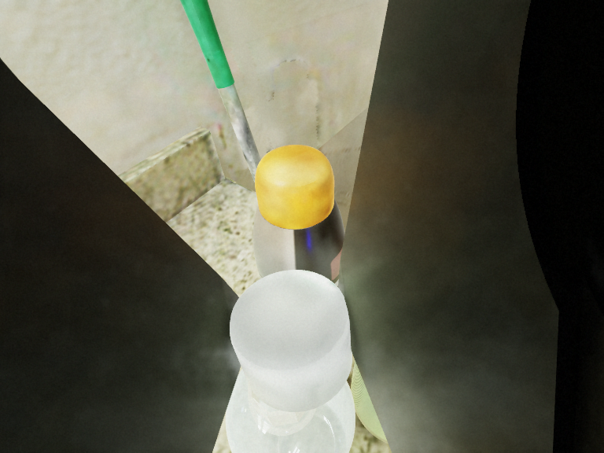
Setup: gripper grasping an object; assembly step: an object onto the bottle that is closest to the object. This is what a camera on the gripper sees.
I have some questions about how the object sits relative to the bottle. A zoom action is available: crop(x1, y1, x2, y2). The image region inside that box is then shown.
crop(200, 263, 390, 453)
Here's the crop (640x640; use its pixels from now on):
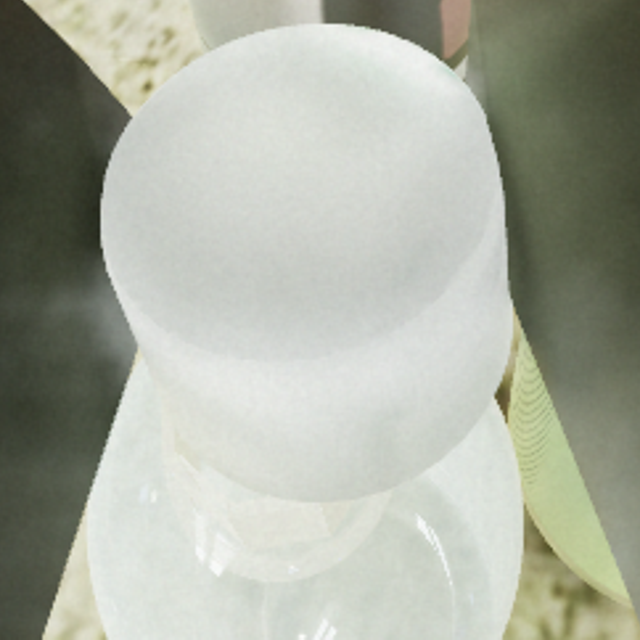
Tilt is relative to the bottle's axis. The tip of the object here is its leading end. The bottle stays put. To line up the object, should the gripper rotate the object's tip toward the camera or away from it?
Rotate the tip 11° away from the camera.
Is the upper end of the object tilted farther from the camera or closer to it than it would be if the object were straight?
farther
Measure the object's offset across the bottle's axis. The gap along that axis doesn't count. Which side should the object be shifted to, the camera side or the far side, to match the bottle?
The far side, 6.2 mm.
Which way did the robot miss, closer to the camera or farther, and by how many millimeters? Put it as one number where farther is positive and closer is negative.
-6.2 mm
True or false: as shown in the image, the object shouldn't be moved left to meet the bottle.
False
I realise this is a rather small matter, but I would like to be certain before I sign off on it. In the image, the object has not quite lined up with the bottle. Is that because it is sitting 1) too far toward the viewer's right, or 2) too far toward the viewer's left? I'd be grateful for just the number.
1
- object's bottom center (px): [330, 309]
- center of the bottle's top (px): [263, 394]
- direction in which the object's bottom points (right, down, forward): [0.12, 0.78, 0.61]
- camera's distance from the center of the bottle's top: 12.5 cm
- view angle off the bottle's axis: 17°
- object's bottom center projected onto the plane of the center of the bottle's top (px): [354, 425]
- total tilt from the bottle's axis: 11°
